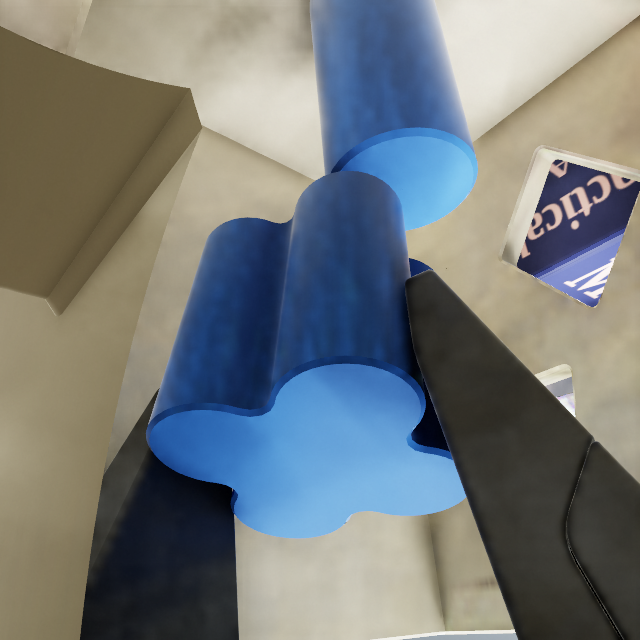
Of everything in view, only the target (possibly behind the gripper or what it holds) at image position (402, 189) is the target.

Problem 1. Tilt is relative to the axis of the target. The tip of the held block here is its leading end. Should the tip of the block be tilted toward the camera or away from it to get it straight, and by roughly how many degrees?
Toward the camera, 19°
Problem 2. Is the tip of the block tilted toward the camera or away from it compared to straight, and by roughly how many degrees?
Away from the camera, 19°
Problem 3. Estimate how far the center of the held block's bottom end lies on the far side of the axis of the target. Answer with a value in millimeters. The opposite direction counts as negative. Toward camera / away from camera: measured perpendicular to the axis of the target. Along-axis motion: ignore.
+0.4
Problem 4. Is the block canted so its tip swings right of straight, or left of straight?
Right
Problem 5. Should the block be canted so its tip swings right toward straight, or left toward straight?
Left
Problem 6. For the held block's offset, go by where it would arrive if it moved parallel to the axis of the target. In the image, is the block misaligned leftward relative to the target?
Yes
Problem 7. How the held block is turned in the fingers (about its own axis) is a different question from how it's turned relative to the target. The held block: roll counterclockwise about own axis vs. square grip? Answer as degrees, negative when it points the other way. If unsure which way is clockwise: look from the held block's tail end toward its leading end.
-1
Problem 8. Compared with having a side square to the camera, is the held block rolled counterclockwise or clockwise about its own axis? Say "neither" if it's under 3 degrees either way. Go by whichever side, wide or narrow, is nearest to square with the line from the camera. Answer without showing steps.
Counterclockwise
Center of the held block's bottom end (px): (325, 276)
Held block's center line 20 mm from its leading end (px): (321, 358)
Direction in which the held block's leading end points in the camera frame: [0.04, -0.70, 0.72]
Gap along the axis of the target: 16.7 mm
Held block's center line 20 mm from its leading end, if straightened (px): (334, 378)
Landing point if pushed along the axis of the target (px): (319, 203)
